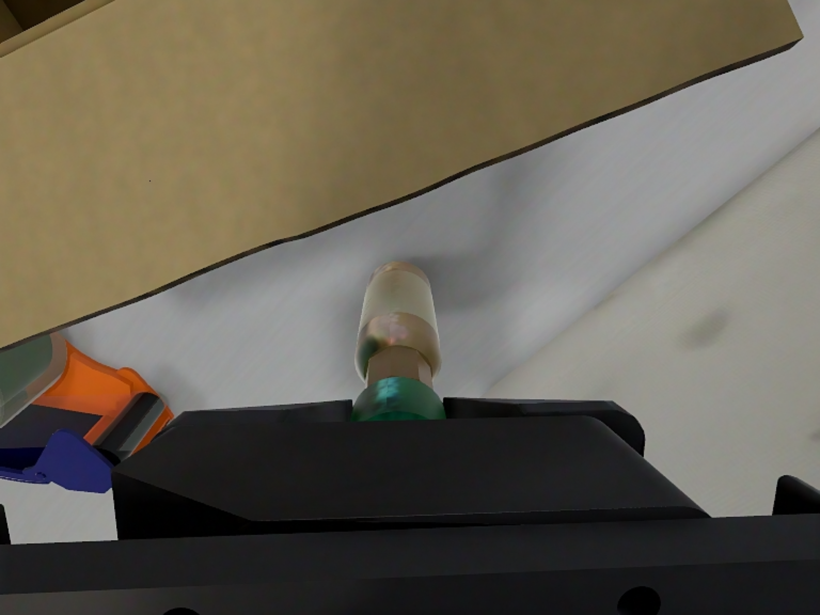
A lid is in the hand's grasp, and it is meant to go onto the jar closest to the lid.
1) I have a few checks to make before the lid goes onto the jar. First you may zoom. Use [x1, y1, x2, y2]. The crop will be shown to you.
[300, 340, 470, 510]
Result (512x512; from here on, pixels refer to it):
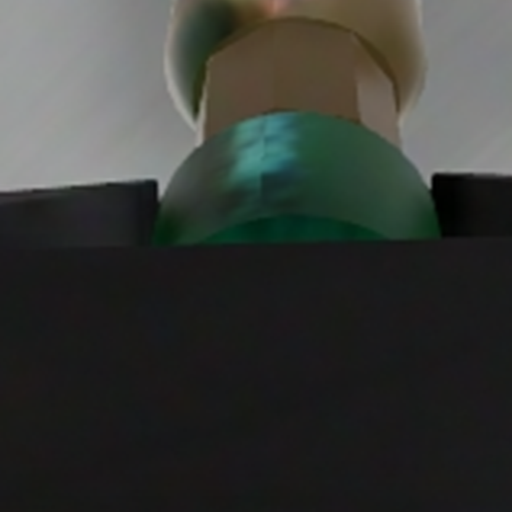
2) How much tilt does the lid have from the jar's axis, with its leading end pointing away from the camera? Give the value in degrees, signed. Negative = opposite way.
10
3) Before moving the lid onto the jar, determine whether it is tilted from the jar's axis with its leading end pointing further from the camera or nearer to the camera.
Further
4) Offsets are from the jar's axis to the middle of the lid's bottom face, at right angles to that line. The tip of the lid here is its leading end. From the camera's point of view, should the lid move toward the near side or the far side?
Toward the far side.
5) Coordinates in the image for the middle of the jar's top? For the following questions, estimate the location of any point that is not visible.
[296, 193]
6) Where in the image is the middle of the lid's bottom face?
[297, 236]
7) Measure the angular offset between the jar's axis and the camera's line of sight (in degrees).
40
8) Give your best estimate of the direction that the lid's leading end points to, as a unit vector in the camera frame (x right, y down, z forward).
[-0.04, -0.29, 0.95]
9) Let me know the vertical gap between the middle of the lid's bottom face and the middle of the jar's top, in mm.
11.5
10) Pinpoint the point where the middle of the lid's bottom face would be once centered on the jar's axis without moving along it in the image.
[298, 260]
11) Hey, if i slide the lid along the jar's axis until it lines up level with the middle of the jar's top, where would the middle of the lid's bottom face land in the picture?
[296, 170]
